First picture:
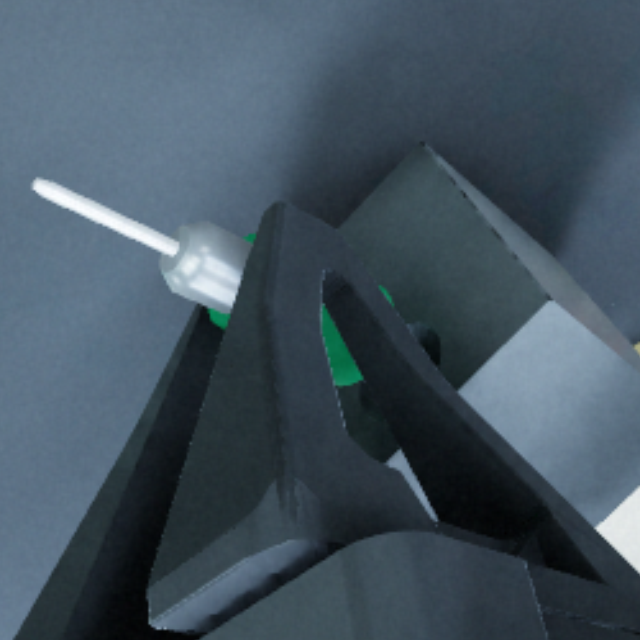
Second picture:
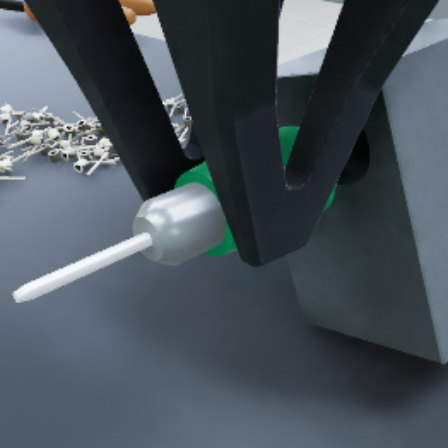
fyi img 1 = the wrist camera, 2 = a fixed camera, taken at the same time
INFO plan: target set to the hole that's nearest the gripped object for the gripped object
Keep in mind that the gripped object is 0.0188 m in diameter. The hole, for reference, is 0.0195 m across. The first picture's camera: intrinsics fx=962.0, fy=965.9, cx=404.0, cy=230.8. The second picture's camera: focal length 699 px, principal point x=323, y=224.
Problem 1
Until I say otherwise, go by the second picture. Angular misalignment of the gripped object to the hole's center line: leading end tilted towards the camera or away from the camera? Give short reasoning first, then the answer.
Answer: If it were straight, the gripped object would be seen about 53° from end-on
It's seen about 46° from end-on
Its back end leans 53 - 46 = 7° towards the camera, so its leading end points away from the camera
Answer: away

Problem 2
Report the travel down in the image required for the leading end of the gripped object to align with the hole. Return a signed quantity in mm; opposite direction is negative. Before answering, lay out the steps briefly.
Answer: Leading end at x=304, y=169, hole at x=335, y=142
Gap along the axis ≈ 9.4 mm
Pushed straight in, it lands at x=336, y=153
Its miss has a component of 11.0 px down in the image
Scale that way ≈ 4.78 px/mm
Offset = 11.0 / 4.78 = 2.3 mm
Answer: -2.3

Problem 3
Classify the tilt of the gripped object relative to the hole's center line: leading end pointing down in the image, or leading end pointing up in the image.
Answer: down

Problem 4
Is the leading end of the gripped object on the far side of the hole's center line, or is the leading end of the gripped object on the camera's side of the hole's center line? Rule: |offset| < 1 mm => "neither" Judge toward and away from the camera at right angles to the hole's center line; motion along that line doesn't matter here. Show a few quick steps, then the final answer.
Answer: The second picture: leading end at x=304, y=169, hole at x=335, y=142
The first picture: leading end at x=361, y=336, hole at x=399, y=371
Let g be the gap along the axis, d the offset away from the second picture's camera, and s the offset downward in the second picture
s ≈ 2.3 mm
In the second picture it looks 8.0 mm out along the axis: 0.77 g + 0.64 d - 0.01 s = 8.0
In the first picture it looks -1.4 mm across the axis (down is positive): -1.0 d - 0.01 s = -1.4
Solving: g = 9.3 mm, d = 1.4 mm
Answer: far side

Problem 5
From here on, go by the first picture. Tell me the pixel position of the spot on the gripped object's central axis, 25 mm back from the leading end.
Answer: x=248, y=283

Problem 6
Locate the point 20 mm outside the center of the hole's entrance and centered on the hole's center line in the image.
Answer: x=320, y=318

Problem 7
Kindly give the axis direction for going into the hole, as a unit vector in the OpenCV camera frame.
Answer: [0.66, 0.52, 0.55]

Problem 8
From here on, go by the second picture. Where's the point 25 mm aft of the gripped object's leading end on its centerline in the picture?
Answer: x=211, y=210

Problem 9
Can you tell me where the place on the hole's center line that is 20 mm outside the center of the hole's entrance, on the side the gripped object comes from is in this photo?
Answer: x=262, y=176

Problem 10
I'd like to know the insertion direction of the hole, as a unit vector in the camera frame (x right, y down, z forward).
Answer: [0.70, -0.40, 0.59]

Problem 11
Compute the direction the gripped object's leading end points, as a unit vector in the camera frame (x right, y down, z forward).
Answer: [0.64, -0.35, 0.68]

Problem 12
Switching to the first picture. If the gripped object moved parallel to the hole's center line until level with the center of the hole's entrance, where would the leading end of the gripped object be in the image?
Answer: x=396, y=360

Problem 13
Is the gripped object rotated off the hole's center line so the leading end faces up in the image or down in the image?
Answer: up

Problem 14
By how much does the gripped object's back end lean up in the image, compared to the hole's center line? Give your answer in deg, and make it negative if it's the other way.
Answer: -7

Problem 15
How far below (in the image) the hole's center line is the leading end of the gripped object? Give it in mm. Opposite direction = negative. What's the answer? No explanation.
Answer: -1.4

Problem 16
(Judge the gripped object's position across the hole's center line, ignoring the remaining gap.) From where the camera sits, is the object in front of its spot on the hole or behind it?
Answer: behind

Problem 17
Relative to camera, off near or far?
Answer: Far
